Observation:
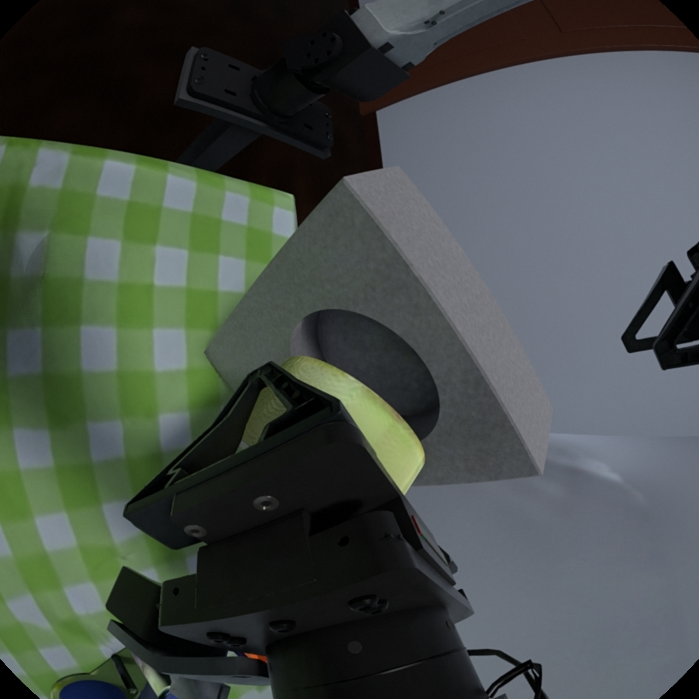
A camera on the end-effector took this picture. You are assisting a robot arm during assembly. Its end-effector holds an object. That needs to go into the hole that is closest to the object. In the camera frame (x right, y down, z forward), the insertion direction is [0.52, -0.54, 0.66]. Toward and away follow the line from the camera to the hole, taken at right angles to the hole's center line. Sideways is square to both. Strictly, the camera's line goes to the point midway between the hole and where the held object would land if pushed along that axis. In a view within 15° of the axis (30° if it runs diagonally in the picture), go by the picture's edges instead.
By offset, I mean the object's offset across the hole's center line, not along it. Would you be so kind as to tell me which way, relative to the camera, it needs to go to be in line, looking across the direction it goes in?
Toward the camera
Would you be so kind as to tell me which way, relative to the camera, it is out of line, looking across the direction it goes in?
Away from the camera
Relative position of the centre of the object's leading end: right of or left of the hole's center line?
right
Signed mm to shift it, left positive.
6.9 mm
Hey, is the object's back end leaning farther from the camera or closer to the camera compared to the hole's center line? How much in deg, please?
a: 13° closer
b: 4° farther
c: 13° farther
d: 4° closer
c
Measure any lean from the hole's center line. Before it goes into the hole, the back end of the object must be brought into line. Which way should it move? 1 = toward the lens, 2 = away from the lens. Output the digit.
1
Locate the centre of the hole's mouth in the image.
[357, 386]
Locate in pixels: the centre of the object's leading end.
[349, 419]
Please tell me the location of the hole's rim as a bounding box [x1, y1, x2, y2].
[290, 309, 439, 445]
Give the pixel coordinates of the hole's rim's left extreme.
[292, 333]
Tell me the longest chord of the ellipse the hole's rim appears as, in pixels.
172
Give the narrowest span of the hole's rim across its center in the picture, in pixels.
108
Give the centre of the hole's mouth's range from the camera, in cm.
16.0 cm
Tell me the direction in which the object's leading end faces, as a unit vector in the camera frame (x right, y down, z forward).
[0.58, -0.66, 0.48]
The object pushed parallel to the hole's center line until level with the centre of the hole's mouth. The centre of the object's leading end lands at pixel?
[364, 399]
